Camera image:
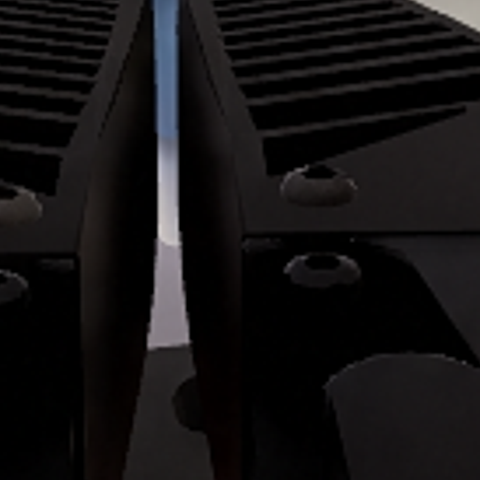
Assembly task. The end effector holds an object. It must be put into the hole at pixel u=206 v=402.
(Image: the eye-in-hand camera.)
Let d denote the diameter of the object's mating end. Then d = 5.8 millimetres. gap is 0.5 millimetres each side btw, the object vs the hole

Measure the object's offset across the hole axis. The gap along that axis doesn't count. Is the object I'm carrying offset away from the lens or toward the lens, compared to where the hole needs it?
It's offset away from the lens.
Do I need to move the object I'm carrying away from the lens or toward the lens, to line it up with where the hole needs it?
I need to move it toward the lens.
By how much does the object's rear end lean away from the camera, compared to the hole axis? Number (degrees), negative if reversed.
+4.6
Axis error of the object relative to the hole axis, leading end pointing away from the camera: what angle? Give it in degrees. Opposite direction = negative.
-4.6
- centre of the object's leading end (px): (178, 237)
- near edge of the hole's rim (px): (213, 432)
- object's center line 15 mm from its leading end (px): (170, 119)
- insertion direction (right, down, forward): [0.11, 0.68, 0.73]
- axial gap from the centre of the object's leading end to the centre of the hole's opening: 16 mm
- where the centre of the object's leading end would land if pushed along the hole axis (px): (201, 336)
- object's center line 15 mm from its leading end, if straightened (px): (155, 132)
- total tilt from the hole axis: 7.5 degrees
